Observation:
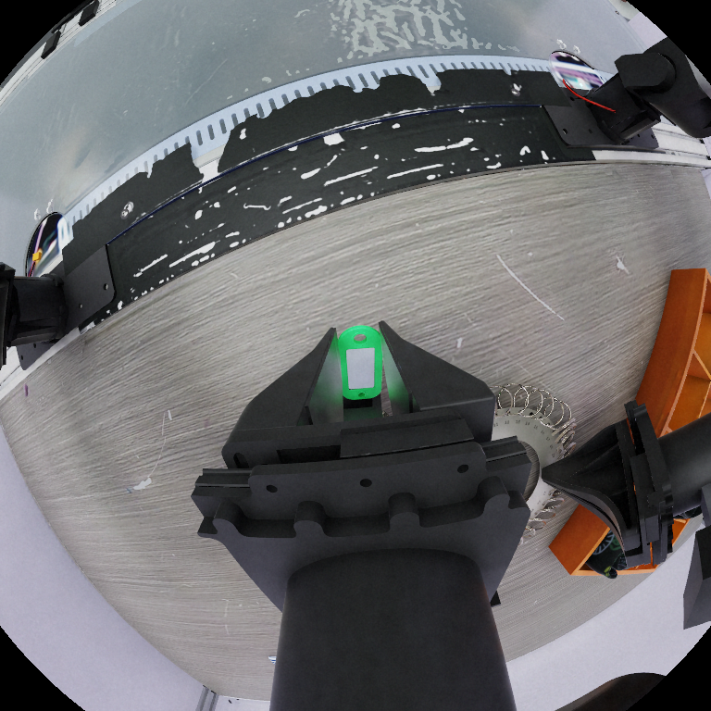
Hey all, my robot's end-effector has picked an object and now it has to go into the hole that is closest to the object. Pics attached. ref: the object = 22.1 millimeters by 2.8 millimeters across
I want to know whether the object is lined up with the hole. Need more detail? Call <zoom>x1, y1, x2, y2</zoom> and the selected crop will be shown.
<zoom>290, 310, 410, 430</zoom>
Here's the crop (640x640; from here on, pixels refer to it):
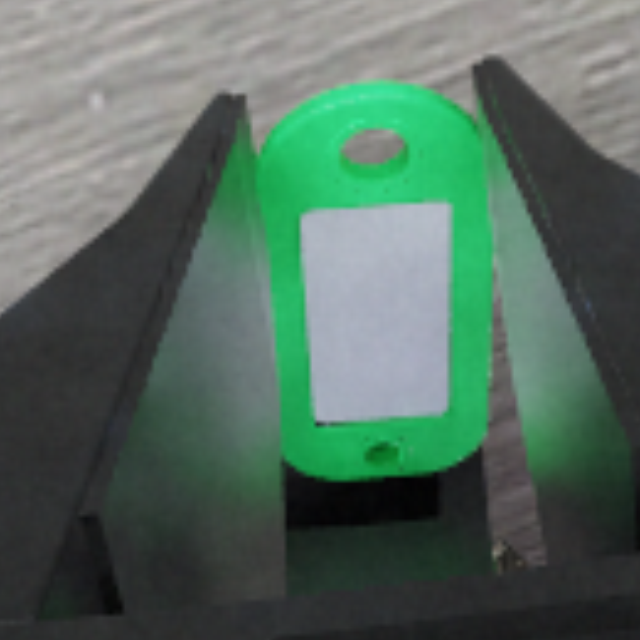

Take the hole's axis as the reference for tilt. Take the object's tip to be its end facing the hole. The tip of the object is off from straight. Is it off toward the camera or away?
toward

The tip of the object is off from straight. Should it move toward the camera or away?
away

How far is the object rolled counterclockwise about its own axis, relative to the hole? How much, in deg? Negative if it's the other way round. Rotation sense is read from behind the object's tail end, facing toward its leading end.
3

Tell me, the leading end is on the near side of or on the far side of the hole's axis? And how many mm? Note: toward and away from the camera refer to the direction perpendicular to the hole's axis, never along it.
Near side, 0.3 mm

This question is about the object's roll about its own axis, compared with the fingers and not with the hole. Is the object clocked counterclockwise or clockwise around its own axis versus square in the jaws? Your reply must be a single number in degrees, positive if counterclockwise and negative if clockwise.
2

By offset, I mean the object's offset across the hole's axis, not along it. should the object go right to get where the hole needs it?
no

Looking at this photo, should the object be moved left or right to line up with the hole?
It should be moved left.

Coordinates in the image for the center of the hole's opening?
[320, 501]

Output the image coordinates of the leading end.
[383, 471]

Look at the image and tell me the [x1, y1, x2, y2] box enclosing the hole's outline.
[199, 471, 443, 528]

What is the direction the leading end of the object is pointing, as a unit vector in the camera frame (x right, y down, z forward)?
[0.03, 0.75, 0.66]

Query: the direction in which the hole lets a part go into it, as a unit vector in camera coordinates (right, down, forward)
[0.02, 0.73, 0.68]

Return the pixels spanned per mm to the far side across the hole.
7.3

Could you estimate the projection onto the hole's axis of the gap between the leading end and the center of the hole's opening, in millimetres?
5.2 mm

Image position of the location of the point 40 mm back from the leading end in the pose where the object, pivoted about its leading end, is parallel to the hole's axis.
[378, 184]

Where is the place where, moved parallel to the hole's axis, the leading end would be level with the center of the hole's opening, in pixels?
[383, 501]
